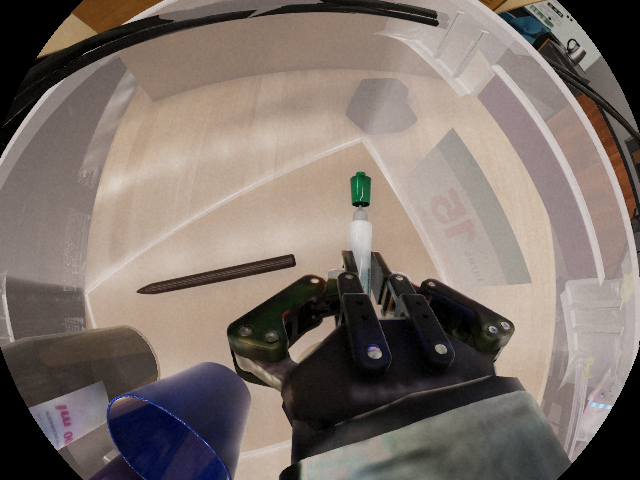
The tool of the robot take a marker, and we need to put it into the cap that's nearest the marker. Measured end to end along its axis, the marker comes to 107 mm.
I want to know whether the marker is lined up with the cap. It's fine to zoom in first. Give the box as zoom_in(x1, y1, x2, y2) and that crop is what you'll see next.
zoom_in(300, 170, 400, 270)
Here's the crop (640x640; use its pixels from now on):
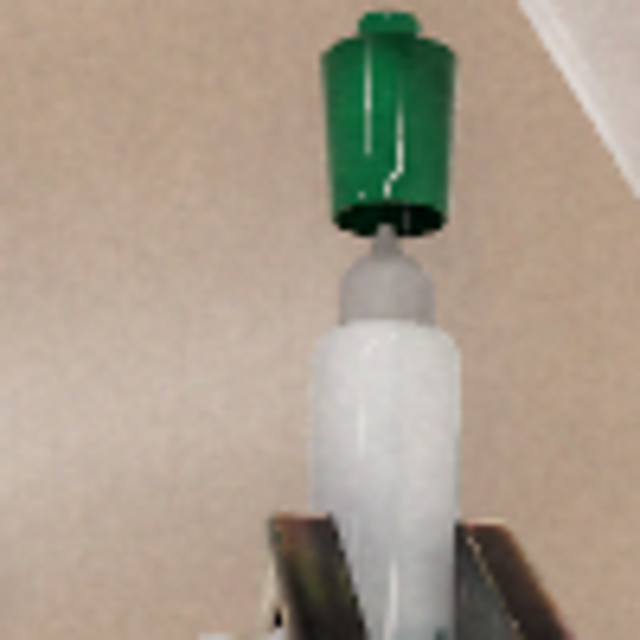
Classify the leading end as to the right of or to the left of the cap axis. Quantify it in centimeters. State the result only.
Left, 0.05 cm
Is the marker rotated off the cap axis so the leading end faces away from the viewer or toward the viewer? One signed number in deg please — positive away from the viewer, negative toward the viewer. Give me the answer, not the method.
4
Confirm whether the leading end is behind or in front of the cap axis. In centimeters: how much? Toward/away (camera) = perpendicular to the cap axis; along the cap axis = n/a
Can't tell exactly from this view: probably between 0.80 cm in front and 0.30 cm behind. I'd look again from closer, or from another side.
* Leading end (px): (385, 224)
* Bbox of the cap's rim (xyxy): [334, 201, 444, 238]
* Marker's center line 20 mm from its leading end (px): (385, 381)
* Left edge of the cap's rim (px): (334, 220)
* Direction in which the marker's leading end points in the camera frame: [0.06, -0.97, 0.25]
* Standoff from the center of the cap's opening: 0.13 cm
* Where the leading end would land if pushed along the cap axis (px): (386, 214)
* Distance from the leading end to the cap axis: 0.23 cm
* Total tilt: 4°
